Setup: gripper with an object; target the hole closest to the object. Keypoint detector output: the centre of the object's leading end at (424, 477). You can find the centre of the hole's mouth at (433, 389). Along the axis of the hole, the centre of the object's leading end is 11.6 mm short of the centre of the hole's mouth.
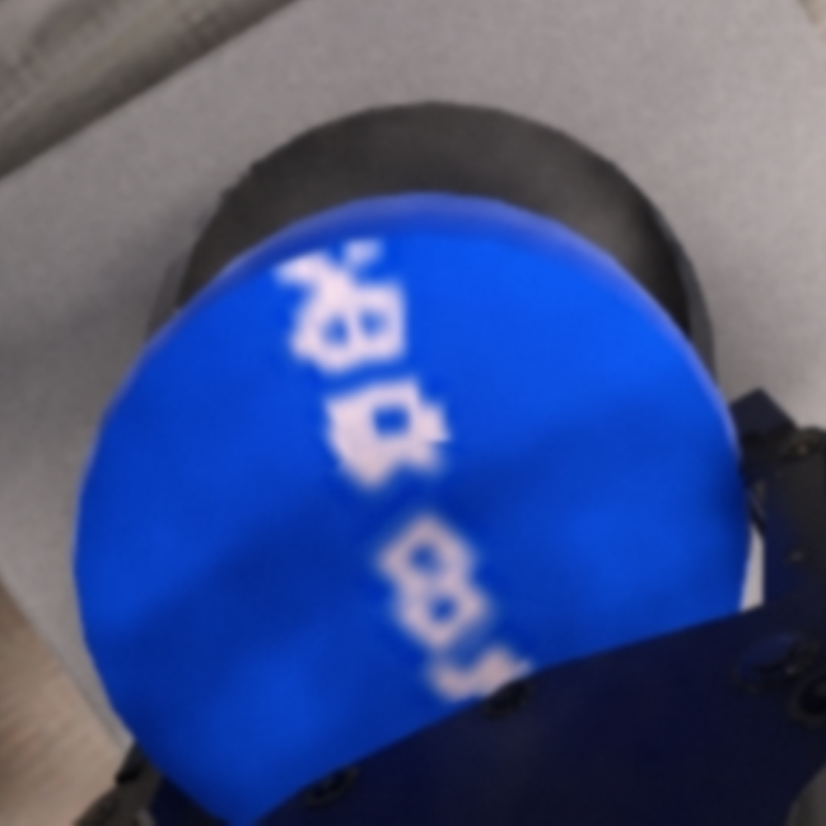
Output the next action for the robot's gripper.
Swing the object's back end 2° closer to the camera, pivoting on its leading end. Move the object 8.1 mm closer to the camera. Then slide it straight in.

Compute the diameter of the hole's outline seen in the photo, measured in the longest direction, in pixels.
581

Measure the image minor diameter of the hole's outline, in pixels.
560

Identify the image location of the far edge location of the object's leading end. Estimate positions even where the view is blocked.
(410, 750)

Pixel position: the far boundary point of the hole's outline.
(418, 668)

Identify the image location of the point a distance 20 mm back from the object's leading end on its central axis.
(421, 543)

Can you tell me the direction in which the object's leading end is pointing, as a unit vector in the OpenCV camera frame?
[-0.08, -0.12, 0.99]

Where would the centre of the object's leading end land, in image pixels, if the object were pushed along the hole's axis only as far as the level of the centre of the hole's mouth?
(426, 448)
